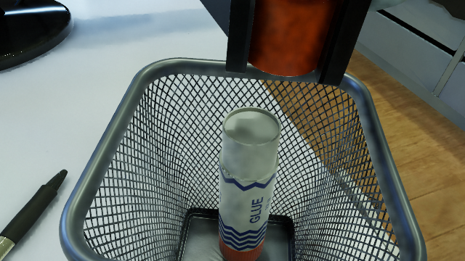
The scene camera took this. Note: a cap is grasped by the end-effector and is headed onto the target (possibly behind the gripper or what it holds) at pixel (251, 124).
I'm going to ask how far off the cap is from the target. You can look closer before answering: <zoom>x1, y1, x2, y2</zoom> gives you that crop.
<zoom>150, 0, 390, 240</zoom>
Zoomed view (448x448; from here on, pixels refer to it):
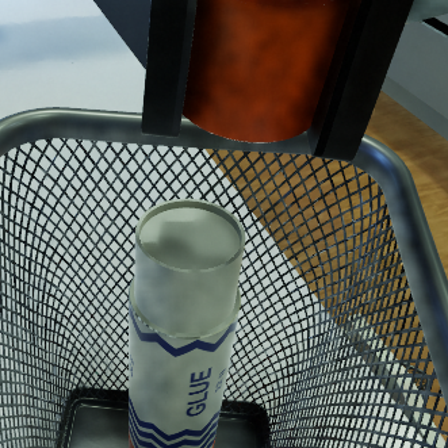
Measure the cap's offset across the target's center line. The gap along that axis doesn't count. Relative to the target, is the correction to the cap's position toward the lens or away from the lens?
Toward the lens
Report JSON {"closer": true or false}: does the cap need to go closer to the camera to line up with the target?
{"closer": true}
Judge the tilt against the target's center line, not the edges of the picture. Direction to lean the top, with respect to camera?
Away from the camera.
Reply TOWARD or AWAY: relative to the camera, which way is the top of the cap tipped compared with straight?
TOWARD
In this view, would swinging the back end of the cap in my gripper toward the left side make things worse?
No
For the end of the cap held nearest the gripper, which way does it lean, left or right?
right
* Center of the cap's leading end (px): x=244, y=99
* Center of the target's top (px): x=190, y=232
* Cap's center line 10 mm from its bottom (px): x=254, y=50
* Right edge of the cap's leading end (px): x=316, y=110
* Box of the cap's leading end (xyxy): [172, 62, 316, 143]
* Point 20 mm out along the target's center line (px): x=198, y=155
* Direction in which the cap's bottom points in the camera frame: [-0.08, 0.69, 0.72]
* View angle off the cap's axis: 59°
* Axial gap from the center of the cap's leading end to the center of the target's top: 28.9 mm
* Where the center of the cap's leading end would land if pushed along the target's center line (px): x=226, y=216
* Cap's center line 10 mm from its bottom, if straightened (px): x=252, y=48
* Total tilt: 4°
